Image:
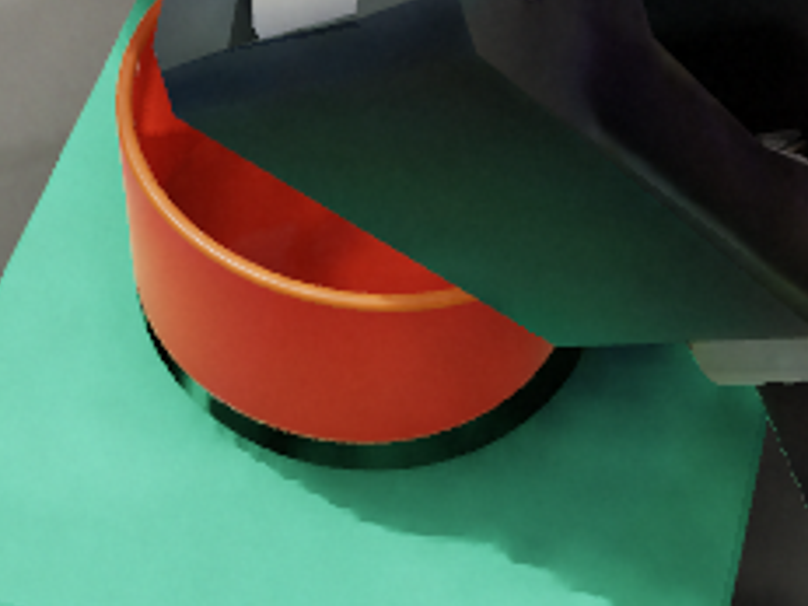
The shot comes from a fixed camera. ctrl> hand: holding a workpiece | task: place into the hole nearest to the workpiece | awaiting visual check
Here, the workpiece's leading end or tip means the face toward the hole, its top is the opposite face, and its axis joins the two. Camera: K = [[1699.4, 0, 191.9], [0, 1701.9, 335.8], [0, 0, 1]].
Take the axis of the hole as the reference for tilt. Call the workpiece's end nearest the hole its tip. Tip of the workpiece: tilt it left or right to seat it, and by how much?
Right by 3°
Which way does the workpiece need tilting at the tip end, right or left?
Right
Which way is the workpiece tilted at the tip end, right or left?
Left
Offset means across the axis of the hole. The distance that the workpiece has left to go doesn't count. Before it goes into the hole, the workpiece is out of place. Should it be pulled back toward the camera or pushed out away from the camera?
Pushed out
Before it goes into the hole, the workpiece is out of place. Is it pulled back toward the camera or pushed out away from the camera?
Pulled back
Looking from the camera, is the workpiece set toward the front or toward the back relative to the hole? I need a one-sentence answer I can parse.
It is set toward the front.
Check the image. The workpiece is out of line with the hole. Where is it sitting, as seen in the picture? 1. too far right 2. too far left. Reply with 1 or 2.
2
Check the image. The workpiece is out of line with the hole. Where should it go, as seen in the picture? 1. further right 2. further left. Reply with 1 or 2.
1
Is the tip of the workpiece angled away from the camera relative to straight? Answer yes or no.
no
